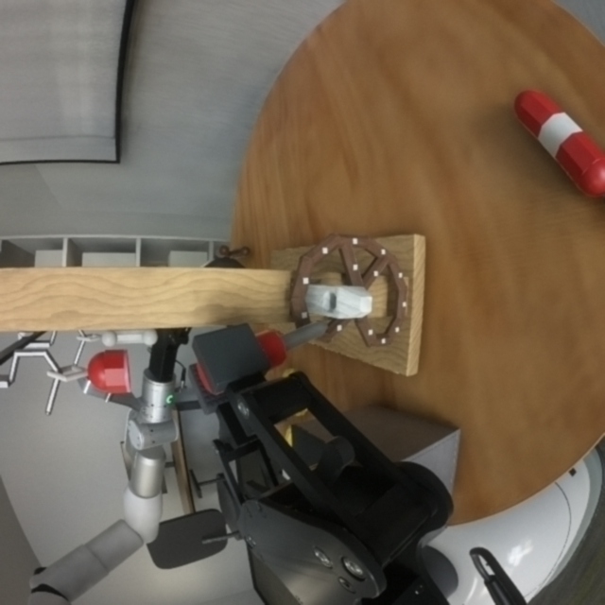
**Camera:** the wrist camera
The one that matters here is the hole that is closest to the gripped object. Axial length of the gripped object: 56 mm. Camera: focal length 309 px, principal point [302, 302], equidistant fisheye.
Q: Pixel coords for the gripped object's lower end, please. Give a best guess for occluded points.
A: [325, 325]
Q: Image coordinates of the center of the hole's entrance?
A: [329, 301]
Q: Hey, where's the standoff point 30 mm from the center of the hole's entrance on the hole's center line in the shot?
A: [263, 302]
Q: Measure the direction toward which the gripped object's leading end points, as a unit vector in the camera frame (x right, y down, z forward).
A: [0.74, -0.25, 0.63]
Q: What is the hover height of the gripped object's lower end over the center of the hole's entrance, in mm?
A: 1.8 mm
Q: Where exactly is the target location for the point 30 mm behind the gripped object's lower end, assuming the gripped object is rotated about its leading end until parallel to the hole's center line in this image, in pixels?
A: [259, 329]
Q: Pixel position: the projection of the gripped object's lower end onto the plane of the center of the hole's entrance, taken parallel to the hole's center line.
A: [329, 325]
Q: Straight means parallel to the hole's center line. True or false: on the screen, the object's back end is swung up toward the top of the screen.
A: False
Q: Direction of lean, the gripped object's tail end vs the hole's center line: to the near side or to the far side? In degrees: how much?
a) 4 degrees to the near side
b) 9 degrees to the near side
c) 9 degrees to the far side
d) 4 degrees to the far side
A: b
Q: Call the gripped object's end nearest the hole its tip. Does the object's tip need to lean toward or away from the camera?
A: It needs to lean toward the camera.
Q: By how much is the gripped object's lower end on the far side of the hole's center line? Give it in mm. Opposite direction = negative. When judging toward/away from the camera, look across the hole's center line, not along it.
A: 0.7
